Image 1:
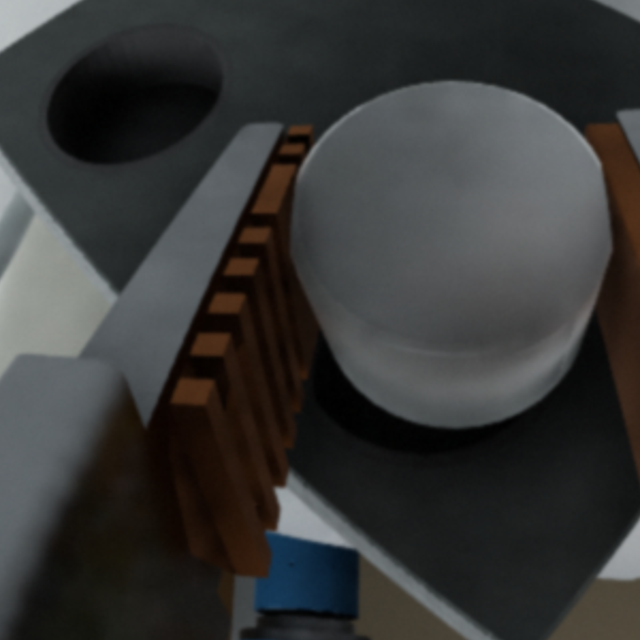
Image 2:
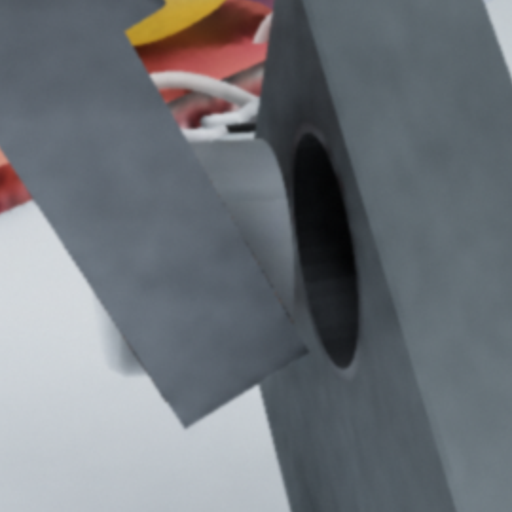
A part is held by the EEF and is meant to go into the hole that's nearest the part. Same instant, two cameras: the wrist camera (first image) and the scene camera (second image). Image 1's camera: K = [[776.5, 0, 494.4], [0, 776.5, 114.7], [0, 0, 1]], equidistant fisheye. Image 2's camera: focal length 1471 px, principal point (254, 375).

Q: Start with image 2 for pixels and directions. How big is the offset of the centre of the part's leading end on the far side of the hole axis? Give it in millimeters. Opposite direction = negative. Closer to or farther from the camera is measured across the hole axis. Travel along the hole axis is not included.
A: 3.1
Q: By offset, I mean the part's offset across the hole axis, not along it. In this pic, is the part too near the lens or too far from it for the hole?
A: Too far
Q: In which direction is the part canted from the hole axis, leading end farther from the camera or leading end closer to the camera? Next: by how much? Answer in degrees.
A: Farther, 3 degrees
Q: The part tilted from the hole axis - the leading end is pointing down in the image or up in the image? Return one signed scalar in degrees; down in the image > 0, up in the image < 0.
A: 5
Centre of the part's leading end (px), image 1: (455, 299)
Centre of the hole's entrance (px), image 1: (424, 331)
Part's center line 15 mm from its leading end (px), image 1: (451, 223)
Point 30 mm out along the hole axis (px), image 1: (407, 138)
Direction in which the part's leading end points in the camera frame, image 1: [-0.02, 0.61, 0.79]
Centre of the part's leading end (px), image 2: (264, 253)
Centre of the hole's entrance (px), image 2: (323, 251)
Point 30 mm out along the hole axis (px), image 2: (60, 294)
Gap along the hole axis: 6.2 mm
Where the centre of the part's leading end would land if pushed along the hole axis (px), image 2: (316, 245)
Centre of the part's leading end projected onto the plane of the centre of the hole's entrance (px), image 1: (455, 329)
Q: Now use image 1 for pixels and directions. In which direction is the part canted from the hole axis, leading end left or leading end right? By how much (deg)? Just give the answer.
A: Right, 1 degree
